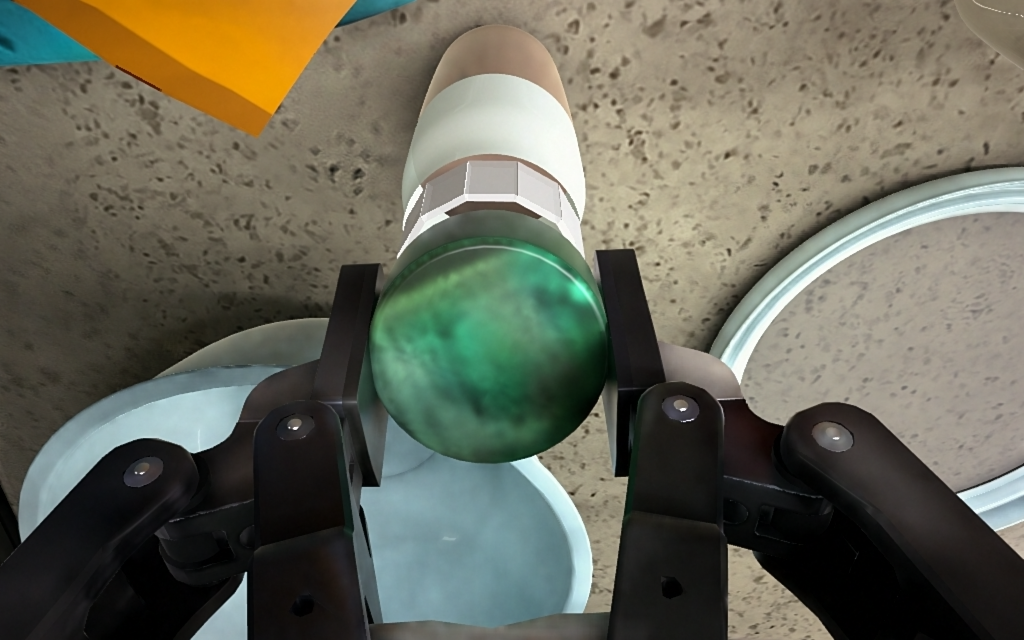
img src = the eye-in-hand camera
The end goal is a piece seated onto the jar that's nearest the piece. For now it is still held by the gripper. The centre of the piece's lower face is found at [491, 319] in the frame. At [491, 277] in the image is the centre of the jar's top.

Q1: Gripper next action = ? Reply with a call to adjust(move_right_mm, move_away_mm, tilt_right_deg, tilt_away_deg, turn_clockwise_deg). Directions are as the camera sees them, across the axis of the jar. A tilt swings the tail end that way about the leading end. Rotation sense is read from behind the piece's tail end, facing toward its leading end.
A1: adjust(-0.3, -4.7, 0, 14, 0)
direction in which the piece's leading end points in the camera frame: [-0.01, -0.38, 0.93]
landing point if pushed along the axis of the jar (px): [492, 297]
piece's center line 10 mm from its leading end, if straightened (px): [489, 352]
